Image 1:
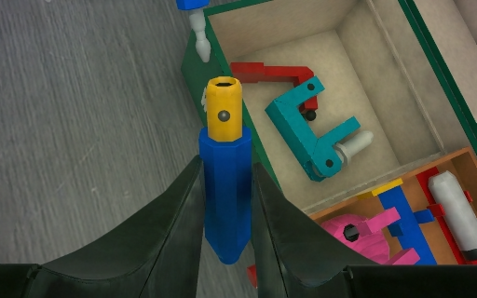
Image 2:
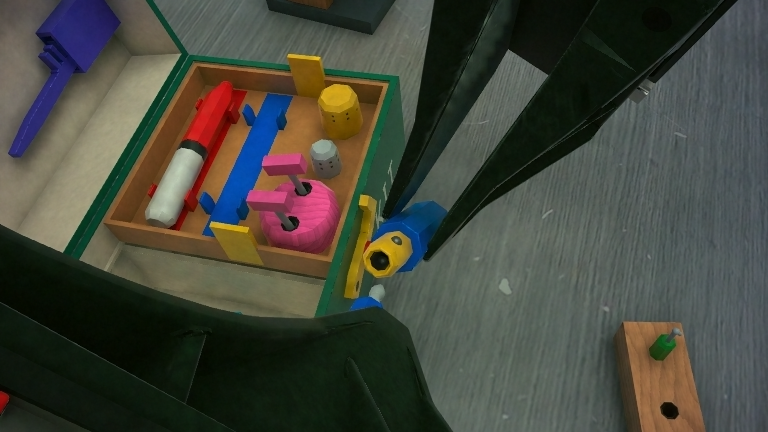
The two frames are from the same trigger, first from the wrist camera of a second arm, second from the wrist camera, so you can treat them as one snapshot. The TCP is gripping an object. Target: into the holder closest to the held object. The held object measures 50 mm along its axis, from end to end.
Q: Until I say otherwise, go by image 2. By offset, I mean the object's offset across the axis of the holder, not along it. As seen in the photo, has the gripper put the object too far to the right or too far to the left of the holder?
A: It has put it too far to the right.
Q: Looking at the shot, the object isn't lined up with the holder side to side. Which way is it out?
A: Right
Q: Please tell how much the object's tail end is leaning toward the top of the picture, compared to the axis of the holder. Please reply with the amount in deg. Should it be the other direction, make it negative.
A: -3
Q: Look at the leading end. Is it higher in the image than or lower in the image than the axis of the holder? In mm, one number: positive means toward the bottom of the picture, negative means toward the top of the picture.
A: 5.7
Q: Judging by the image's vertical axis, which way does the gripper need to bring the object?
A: Up
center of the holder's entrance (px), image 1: [224, 82]
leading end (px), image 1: [206, 62]
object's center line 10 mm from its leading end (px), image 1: [199, 30]
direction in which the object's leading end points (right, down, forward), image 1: [0.17, 0.85, 0.50]
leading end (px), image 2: [380, 286]
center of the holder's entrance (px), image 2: [377, 261]
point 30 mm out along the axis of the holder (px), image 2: [339, 296]
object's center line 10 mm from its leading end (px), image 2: [373, 301]
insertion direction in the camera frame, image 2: [0.32, -0.23, 0.92]
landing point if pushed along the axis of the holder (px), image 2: [386, 280]
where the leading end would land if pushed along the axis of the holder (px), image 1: [207, 78]
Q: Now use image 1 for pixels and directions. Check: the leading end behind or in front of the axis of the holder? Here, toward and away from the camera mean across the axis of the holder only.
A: behind
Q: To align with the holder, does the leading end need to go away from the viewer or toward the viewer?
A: toward
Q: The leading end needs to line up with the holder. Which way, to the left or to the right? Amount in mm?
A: 5.1 mm right
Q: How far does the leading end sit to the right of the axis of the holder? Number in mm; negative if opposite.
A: -5.1
